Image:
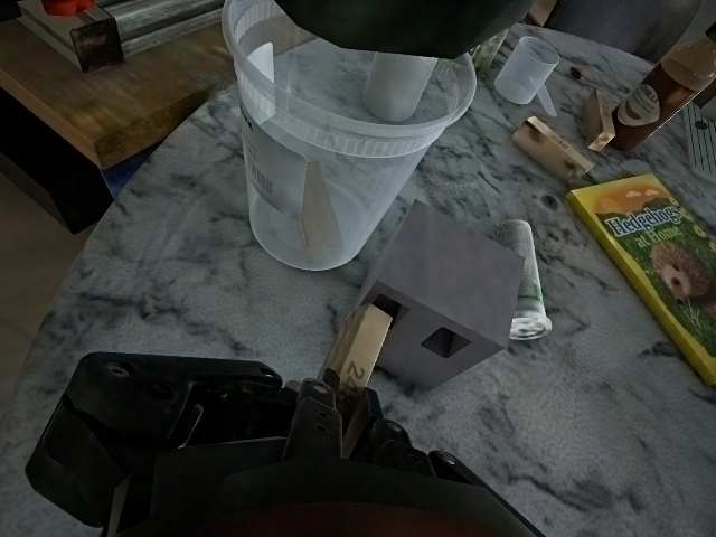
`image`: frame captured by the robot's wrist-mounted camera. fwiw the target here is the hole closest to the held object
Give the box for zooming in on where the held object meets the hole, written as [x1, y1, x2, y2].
[300, 260, 440, 400]
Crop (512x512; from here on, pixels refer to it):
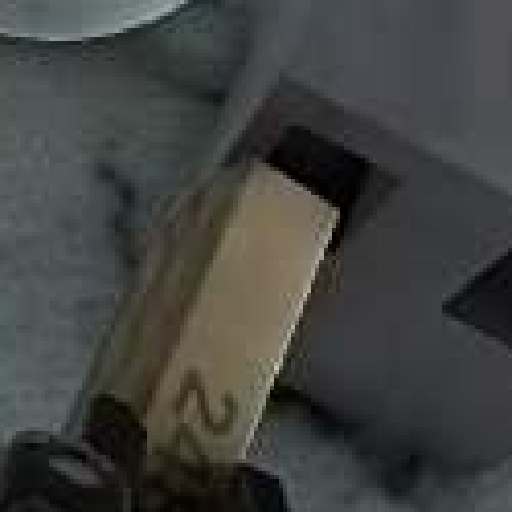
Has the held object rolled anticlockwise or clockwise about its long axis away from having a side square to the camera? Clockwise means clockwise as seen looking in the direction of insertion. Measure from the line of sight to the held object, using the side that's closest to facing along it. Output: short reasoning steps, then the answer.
Across its leading end, its midline runs from (209, 172) to (294, 226)
Square to the camera, that would run from (204, 178) to (301, 221)
So it's rolled about 21° clockwise
So: clockwise
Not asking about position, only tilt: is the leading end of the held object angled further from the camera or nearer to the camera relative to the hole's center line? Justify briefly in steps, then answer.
If it were straight, the held object would be seen about 61° from end-on
It's seen about 67° from end-on
Its rear end leans 67 - 61 = 6° further from the camera, so its leading end points nearer to the camera
So: nearer
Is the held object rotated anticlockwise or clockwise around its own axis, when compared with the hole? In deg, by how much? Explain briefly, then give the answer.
Across its leading end, its midline runs from (209, 172) to (294, 226)
Matched to the hole, that would run from (205, 176) to (300, 223)
So it's rolled about 15° clockwise
So: 15° clockwise
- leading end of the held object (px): (252, 199)
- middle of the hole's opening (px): (314, 192)
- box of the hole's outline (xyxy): [233, 121, 405, 255]
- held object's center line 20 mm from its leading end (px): (194, 331)
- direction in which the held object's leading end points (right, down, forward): [0.39, -0.79, 0.48]
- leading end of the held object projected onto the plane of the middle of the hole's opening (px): (267, 168)
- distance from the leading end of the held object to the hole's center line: 7.2 mm
